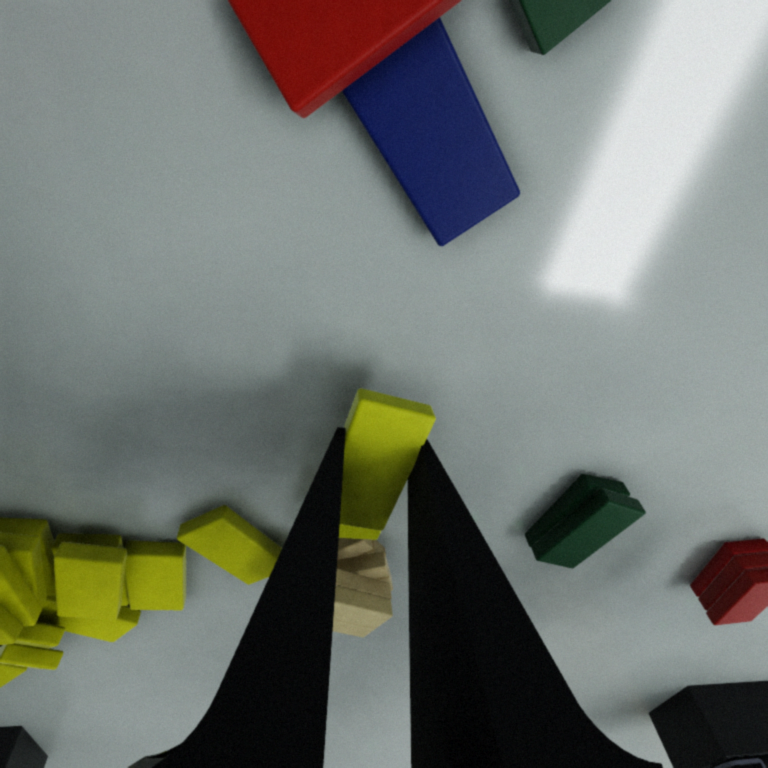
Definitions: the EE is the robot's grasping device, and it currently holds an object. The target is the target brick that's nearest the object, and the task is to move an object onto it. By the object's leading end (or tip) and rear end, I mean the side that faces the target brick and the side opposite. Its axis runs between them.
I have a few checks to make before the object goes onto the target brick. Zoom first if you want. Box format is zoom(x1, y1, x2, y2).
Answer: zoom(190, 180, 600, 590)
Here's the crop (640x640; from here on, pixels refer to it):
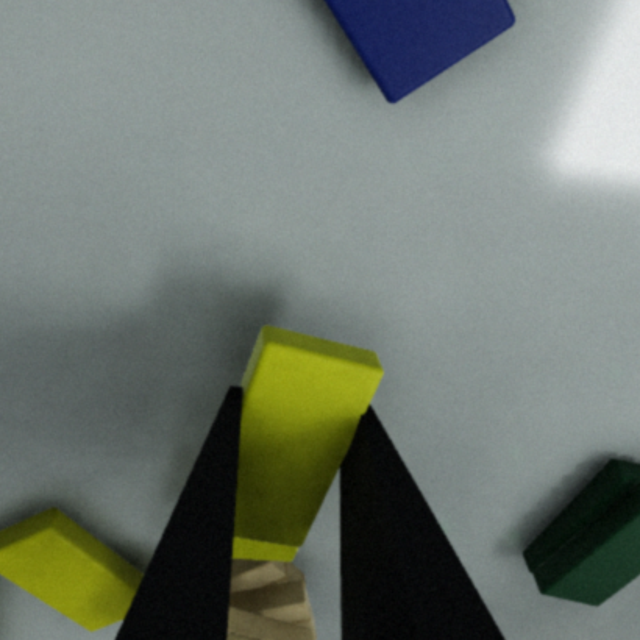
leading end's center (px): [281, 431]
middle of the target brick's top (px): [269, 505]
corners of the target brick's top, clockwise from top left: [240, 433], [346, 443], [293, 564], [201, 558]
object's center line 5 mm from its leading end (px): [284, 449]
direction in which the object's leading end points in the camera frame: [-0.13, -0.49, 0.86]
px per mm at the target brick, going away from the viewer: 2.9
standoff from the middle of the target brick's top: 6 mm
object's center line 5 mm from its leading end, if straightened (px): [283, 452]
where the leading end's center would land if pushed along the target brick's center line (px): [279, 409]
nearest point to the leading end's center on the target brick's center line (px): [271, 527]
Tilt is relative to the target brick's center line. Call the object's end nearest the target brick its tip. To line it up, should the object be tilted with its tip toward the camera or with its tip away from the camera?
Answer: Tilt it 10° with its tip toward the camera.
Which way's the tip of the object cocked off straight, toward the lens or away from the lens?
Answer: Away
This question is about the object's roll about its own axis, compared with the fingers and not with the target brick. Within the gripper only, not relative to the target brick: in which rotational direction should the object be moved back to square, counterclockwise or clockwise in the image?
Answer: Counterclockwise
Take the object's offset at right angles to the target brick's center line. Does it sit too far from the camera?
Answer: No.
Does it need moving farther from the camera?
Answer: Yes.
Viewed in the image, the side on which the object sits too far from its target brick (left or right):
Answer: Right
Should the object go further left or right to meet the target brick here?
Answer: left
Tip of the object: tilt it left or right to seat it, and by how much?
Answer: Right by 2°
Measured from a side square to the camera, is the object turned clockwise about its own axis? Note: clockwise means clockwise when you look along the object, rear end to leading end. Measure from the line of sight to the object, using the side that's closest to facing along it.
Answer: yes
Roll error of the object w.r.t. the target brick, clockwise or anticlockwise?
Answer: clockwise
